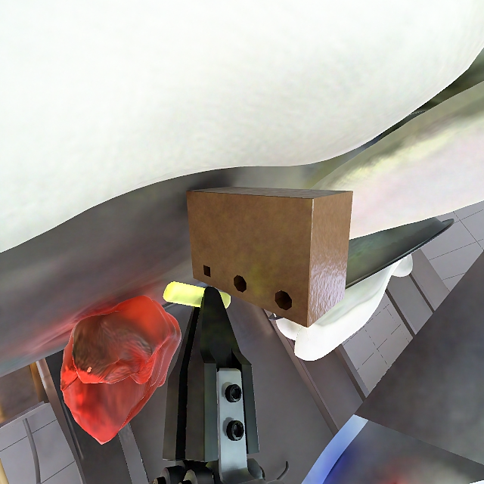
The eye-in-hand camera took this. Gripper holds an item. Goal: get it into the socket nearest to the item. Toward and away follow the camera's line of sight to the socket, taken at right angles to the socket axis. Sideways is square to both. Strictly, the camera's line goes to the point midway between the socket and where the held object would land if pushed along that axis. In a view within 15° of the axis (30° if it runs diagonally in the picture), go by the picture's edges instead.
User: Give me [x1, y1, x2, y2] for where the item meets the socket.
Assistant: [150, 270, 260, 380]
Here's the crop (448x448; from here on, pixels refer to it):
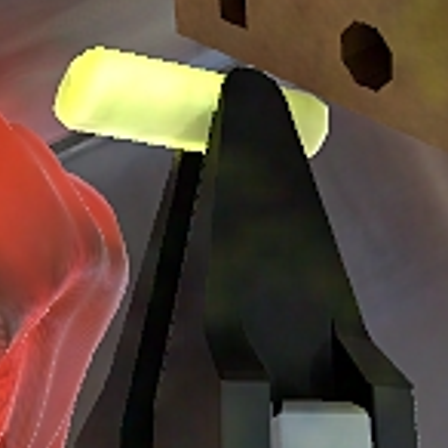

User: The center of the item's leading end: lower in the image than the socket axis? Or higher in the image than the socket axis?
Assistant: lower

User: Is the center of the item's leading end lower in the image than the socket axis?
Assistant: yes
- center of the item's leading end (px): (314, 129)
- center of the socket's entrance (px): (366, 56)
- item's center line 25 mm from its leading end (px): (114, 90)
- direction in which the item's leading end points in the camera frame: [0.82, 0.28, 0.50]
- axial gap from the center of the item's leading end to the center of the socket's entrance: 11.4 mm
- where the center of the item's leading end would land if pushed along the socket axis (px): (381, 96)
